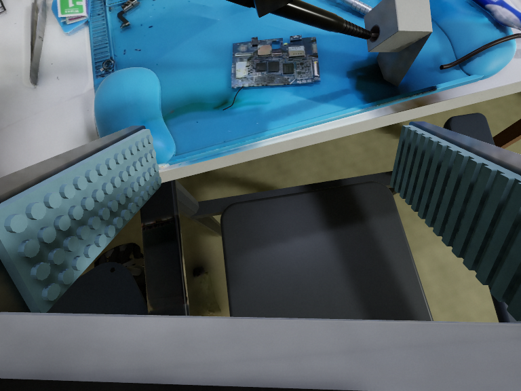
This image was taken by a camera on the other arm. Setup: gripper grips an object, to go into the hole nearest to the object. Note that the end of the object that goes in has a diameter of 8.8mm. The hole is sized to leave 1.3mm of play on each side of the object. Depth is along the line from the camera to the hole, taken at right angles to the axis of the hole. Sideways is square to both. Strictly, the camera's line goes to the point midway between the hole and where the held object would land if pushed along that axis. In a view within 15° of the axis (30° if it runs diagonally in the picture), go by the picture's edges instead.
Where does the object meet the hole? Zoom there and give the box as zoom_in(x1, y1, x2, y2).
zoom_in(320, 0, 420, 100)
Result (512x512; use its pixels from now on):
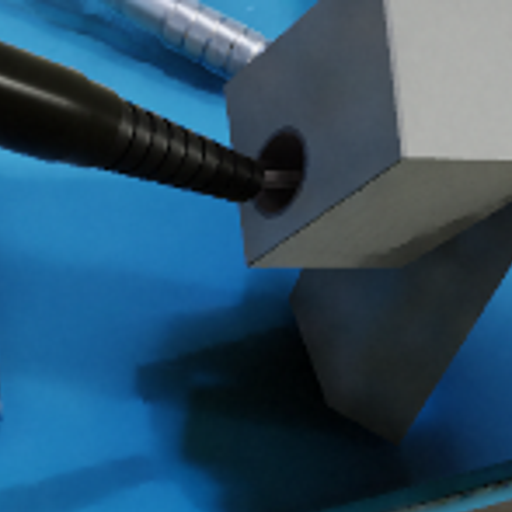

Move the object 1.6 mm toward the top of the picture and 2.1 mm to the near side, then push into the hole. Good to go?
No. Swing the object's rear end 11° toward the bottom of the picture and 7° to the far side, pivoting on its leading end. Then make that move, and push it straight in.
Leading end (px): (252, 183)
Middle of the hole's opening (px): (278, 173)
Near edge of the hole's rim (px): (303, 173)
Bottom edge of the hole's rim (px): (270, 212)
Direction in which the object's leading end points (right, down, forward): [0.87, -0.06, 0.50]
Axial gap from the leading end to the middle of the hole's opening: 3.1 mm
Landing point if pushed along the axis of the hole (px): (267, 184)
